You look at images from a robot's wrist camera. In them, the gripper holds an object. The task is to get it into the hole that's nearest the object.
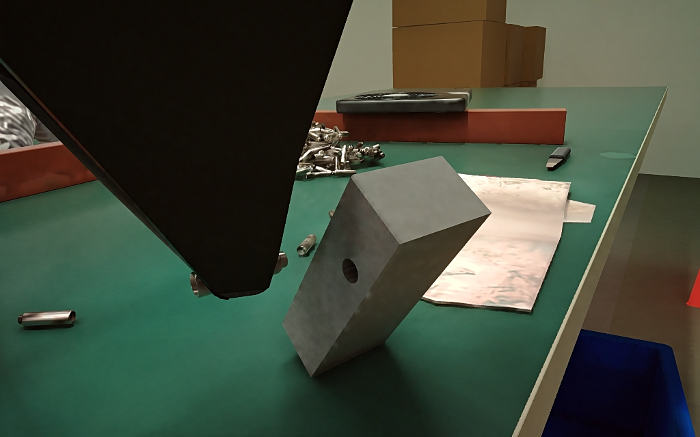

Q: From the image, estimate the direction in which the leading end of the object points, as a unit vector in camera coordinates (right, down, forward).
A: [0.81, -0.22, 0.55]

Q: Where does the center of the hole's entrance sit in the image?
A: (349, 271)

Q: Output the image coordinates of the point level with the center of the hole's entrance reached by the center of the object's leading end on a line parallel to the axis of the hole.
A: (349, 238)

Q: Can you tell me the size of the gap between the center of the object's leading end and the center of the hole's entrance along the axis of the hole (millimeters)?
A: 19

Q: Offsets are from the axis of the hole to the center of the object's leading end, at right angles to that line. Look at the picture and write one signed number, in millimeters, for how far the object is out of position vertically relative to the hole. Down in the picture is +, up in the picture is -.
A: -8 mm

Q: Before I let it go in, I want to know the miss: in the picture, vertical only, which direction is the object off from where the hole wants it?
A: Up

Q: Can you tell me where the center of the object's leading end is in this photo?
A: (284, 258)

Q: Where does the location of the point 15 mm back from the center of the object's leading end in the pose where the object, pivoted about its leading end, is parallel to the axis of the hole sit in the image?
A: (222, 277)

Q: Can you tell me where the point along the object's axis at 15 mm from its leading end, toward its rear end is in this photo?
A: (222, 277)

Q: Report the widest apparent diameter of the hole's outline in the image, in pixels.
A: 26

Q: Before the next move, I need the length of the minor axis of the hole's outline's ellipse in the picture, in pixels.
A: 14

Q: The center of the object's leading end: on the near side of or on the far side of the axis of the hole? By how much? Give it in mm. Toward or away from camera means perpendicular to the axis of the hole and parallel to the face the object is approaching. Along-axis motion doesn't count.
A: 5 mm to the near side

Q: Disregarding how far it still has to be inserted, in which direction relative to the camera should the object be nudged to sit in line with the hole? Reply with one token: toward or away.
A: away

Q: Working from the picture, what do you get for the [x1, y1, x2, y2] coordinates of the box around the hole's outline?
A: [342, 258, 358, 283]
